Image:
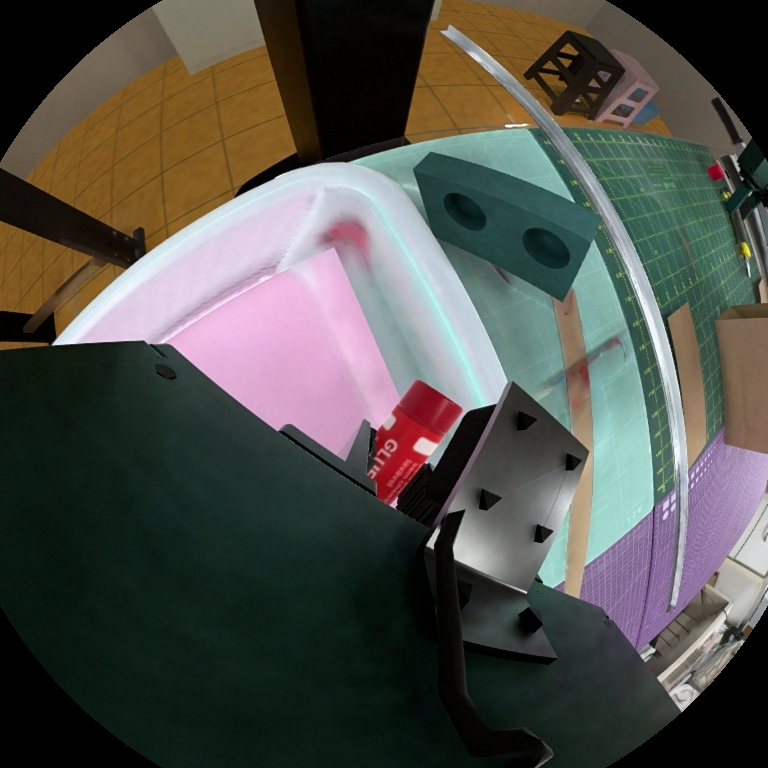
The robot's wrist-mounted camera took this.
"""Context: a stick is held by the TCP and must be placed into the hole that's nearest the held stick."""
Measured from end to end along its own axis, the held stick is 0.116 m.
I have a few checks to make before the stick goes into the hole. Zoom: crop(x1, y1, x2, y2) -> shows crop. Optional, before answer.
crop(290, 150, 730, 590)
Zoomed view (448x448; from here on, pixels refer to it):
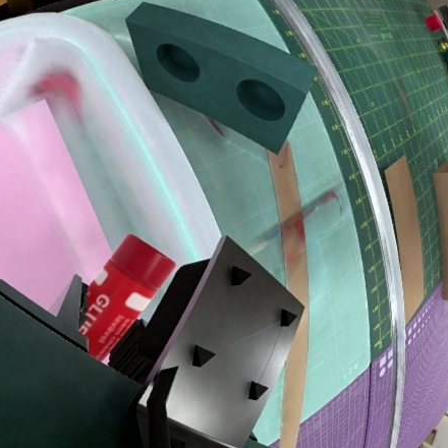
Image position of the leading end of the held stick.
(153, 248)
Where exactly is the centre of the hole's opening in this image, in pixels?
(260, 101)
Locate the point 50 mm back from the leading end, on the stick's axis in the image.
(93, 335)
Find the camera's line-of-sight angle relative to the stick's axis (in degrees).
89.0°
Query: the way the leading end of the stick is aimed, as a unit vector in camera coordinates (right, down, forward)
[0.55, -0.84, -0.06]
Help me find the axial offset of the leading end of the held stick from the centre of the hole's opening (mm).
98 mm
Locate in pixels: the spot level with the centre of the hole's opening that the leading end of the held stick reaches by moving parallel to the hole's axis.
(252, 95)
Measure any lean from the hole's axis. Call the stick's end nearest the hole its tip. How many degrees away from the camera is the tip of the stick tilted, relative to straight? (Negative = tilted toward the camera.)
-2.6°
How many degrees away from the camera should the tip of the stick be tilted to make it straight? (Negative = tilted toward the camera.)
2.6°
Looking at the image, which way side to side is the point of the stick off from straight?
Left
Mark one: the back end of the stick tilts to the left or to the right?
right
